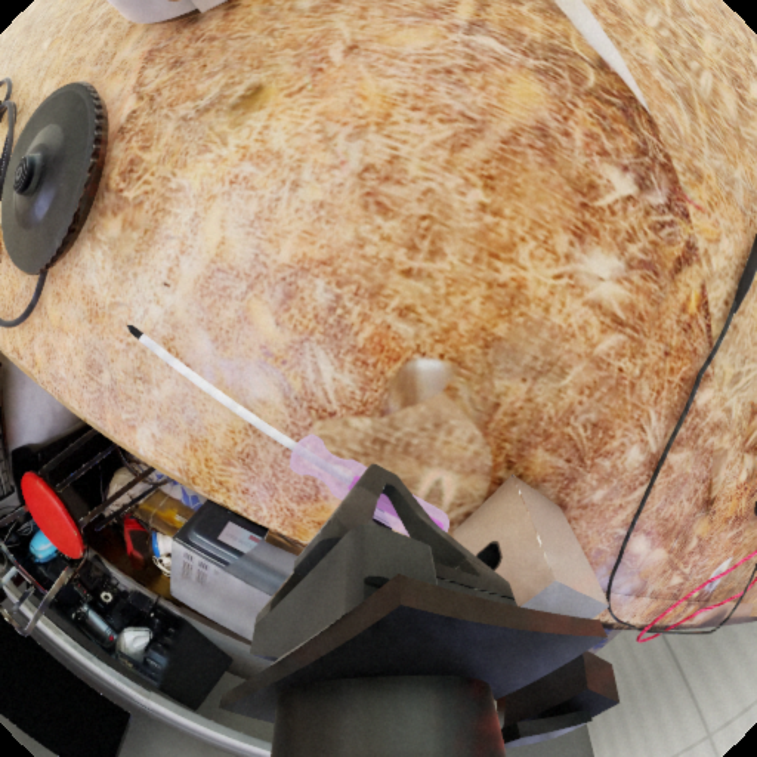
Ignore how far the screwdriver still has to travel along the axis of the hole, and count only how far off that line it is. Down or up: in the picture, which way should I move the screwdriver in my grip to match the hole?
down
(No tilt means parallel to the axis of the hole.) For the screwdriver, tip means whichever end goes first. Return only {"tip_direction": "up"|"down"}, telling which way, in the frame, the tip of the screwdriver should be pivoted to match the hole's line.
{"tip_direction": "down"}
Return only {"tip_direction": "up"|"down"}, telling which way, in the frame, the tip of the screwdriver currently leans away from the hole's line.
{"tip_direction": "up"}
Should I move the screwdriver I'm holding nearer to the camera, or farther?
I should move it nearer.
